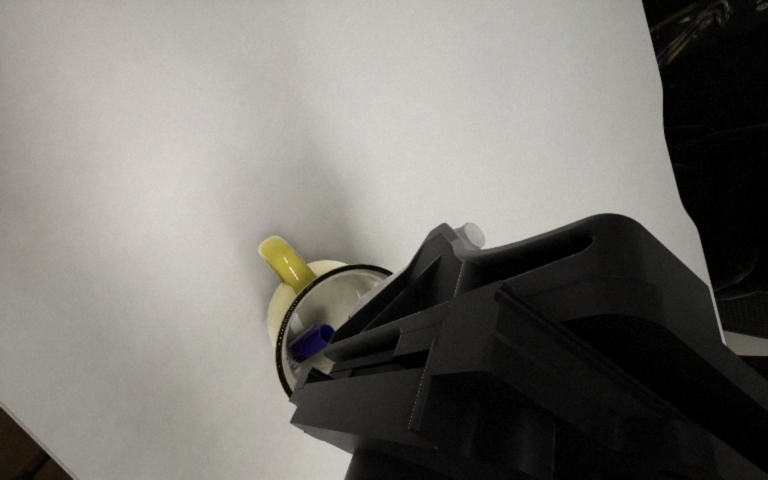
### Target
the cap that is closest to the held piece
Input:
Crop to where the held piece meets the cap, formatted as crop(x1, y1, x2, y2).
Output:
crop(290, 280, 390, 380)
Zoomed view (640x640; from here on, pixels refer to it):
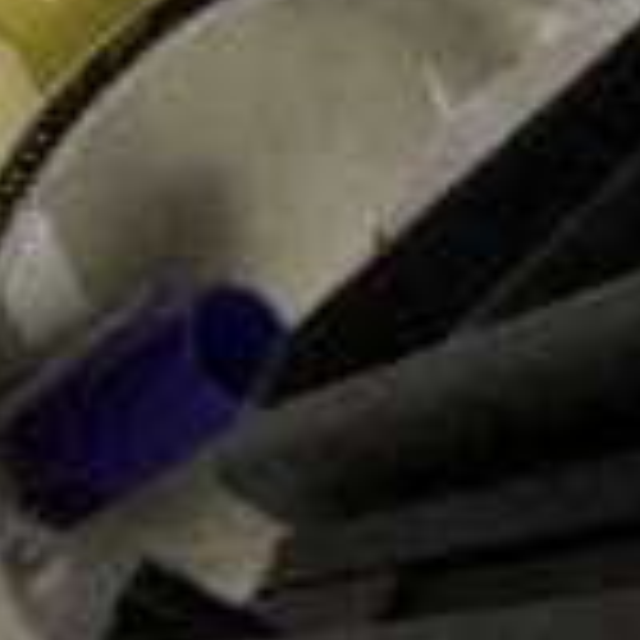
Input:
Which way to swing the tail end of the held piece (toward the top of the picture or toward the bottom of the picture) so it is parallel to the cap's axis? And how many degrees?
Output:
Hard to tell from this view: probably between 25 deg up and 9 deg down. I'd look again from closer, or from another side.
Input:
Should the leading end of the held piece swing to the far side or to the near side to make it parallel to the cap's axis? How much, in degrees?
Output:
Unclear from this view: probably between 35 deg to the near side and 2 deg to the near side. I'd look again from closer, or from another side.
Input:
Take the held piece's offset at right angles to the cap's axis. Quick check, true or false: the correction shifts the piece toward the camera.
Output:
True
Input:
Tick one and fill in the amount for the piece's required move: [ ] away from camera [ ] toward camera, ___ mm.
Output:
Toward camera, 2.7 mm
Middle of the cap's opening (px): [241, 346]
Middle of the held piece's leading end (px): [380, 251]
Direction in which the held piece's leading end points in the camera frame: [-0.53, 0.48, 0.70]
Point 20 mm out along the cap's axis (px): [349, 272]
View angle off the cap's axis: 43 deg
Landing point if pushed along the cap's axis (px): [256, 336]
